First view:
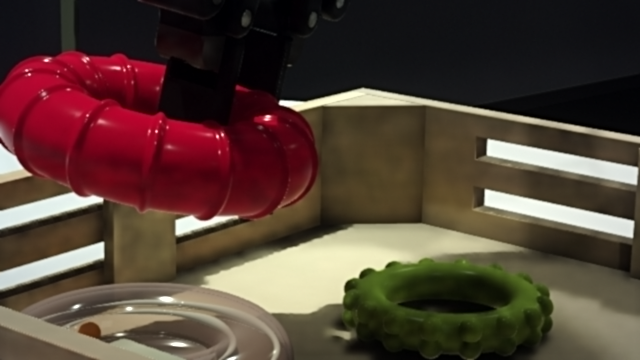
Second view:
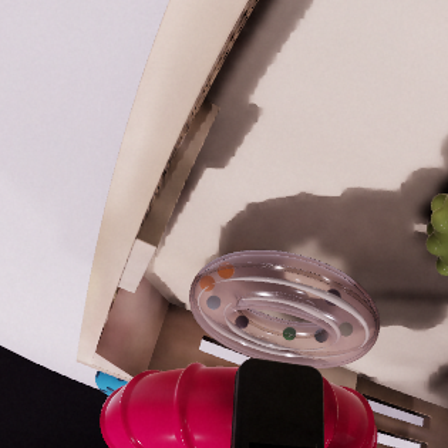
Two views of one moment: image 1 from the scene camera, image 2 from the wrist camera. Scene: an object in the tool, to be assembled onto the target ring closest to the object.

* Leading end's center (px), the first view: (148, 177)
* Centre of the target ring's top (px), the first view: (141, 321)
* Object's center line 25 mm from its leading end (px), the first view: (165, 94)
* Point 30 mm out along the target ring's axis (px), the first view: (140, 217)
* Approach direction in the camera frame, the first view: [-0.02, 0.97, 0.26]
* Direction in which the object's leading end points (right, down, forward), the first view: [-0.22, 0.94, 0.25]
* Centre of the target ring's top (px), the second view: (277, 340)
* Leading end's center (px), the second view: (241, 398)
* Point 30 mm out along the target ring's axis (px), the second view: (262, 406)
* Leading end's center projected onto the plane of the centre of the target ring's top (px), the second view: (262, 312)
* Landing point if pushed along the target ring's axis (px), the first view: (149, 290)
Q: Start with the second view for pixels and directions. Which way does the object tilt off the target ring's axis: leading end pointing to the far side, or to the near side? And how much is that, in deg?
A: Far side, 4°
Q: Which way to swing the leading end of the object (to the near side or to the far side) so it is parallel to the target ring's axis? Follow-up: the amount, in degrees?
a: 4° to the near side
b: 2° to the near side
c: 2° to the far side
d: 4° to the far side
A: a
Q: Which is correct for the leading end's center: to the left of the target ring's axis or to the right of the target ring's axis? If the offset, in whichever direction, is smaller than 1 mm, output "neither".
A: Left
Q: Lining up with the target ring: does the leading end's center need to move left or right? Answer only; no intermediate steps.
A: Right
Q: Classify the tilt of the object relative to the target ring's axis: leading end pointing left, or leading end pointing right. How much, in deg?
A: Left, 11°
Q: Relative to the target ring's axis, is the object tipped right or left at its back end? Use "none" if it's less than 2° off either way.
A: Right
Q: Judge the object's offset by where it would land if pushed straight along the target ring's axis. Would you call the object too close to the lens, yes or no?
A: Yes
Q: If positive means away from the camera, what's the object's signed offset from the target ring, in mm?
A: -24.7 mm
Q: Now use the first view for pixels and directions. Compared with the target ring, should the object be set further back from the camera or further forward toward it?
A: Further forward
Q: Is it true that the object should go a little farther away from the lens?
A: No
